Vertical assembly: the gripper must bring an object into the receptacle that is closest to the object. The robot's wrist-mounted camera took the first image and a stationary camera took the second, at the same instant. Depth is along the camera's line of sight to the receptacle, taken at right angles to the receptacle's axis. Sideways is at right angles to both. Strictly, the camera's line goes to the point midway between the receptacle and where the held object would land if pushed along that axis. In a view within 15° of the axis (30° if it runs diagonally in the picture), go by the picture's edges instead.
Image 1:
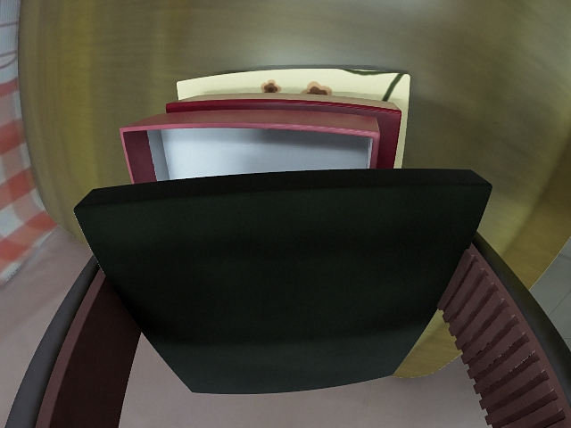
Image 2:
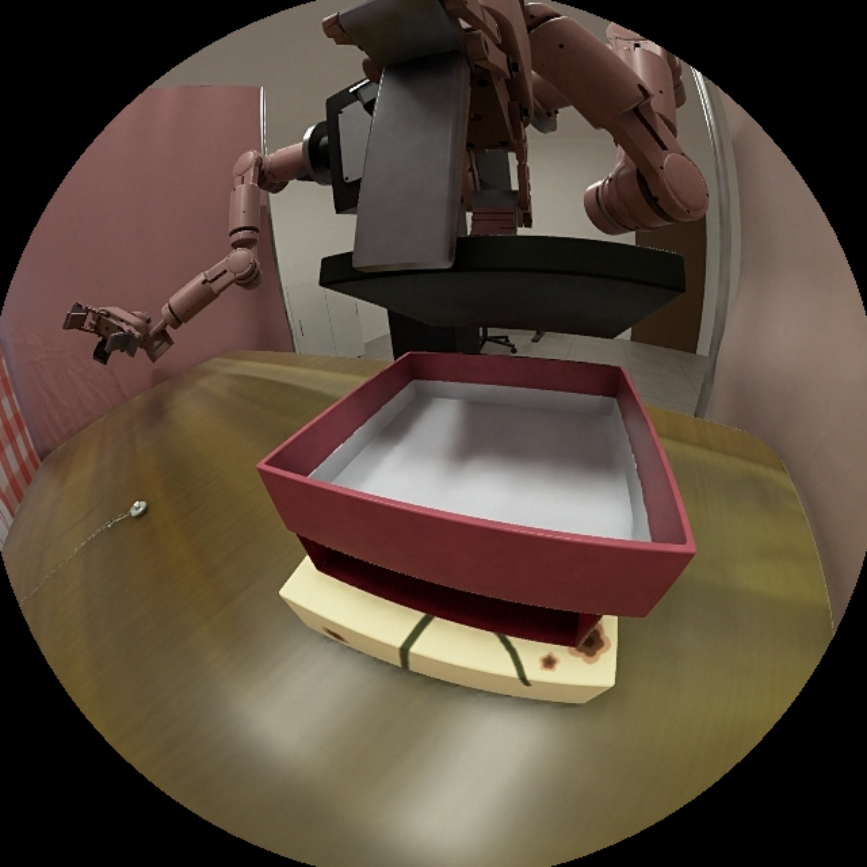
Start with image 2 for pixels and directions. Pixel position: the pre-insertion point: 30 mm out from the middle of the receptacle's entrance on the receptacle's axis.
(484, 281)
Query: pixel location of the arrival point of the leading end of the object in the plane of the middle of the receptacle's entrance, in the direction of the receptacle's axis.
(508, 368)
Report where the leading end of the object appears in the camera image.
(508, 311)
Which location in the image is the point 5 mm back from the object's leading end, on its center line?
(508, 295)
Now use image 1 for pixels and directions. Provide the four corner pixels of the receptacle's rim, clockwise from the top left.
(121, 131), (374, 136), (336, 342), (174, 298)
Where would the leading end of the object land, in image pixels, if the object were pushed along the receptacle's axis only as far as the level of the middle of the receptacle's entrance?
(308, 268)
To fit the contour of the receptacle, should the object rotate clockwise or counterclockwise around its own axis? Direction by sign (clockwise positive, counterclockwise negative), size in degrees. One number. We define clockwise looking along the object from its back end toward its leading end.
1
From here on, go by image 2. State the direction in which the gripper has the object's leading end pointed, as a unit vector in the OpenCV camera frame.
[-0.06, 0.98, 0.21]
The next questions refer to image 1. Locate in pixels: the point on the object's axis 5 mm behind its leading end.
(294, 331)
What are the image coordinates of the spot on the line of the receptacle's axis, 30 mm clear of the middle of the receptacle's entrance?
(186, 318)
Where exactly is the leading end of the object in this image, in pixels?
(292, 315)
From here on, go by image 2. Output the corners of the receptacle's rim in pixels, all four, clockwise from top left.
(261, 464), (409, 352), (621, 367), (689, 546)
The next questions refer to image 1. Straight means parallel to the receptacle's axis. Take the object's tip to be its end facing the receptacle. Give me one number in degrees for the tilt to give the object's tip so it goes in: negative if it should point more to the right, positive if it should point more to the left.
-20°
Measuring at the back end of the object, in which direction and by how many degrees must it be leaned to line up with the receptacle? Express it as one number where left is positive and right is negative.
+20°
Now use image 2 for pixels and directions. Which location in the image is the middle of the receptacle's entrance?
(488, 401)
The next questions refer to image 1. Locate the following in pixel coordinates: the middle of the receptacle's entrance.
(233, 250)
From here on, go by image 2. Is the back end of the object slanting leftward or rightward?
It slants rightward.
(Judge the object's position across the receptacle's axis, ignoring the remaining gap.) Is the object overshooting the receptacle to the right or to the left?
right
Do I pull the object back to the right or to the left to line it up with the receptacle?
left
